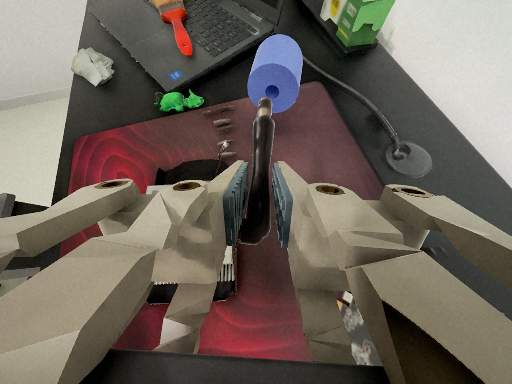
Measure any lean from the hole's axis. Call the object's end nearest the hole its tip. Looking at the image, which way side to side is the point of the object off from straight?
Left

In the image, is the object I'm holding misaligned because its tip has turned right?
No

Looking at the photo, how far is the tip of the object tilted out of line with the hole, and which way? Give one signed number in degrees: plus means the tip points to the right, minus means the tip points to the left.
-6°

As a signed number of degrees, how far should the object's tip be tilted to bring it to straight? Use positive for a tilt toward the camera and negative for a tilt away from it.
+2°

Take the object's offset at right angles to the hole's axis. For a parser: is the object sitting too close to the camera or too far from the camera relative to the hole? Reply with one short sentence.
It is too close to the camera.

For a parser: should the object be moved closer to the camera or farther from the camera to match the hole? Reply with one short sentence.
It should be moved farther from the camera.

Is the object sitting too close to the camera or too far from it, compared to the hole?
Too close
